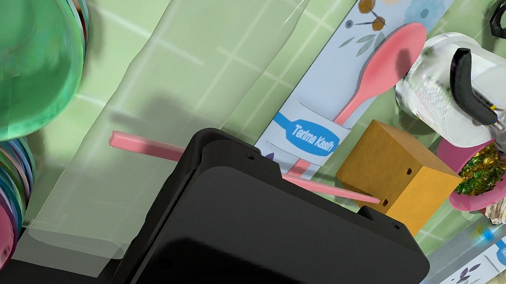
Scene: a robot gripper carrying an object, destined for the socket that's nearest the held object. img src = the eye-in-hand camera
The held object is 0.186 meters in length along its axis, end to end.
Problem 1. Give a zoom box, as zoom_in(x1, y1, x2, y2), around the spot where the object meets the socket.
zoom_in(310, 160, 410, 260)
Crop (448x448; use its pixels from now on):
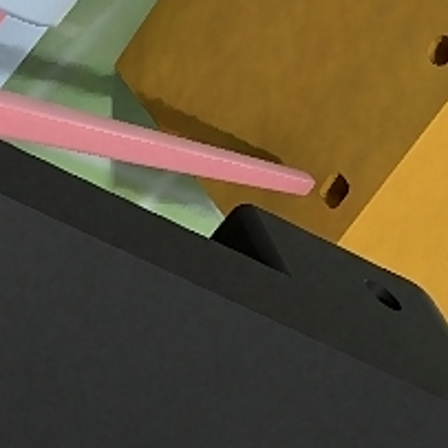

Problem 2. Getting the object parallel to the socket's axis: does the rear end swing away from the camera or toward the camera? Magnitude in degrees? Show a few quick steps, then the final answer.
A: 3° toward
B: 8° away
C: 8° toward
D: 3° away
Leading end at [304, 183]
50 mm back along its center line: [88, 132]
If it were straight, that would be at [57, 121]
The difference has a component of 30.3 px toward the camera
At about 4.6 px/mm, that's 30.3 / 4.6 = 6.6 mm
Its rear end leans asin(6.6 / 50) = 8° that way, so its leading end points away from the camera
Answer: B

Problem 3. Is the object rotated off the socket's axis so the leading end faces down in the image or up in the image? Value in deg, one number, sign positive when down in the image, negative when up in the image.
0

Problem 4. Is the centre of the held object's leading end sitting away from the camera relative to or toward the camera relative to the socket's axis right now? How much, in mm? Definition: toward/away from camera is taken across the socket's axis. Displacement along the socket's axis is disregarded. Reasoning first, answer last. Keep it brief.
Leading end at [304, 183], socket at [334, 190]
Gap along the axis ≈ 2.9 mm
Pushed straight in, it lands at [317, 187]
Its miss has a component of 17.3 px away from the camera
Scale that way ≈ 5.02 px/mm
Offset = 17.3 / 5.02 = 3.4 mm
Answer: away, 3.4 mm
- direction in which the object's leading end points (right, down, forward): [0.79, 0.23, 0.57]
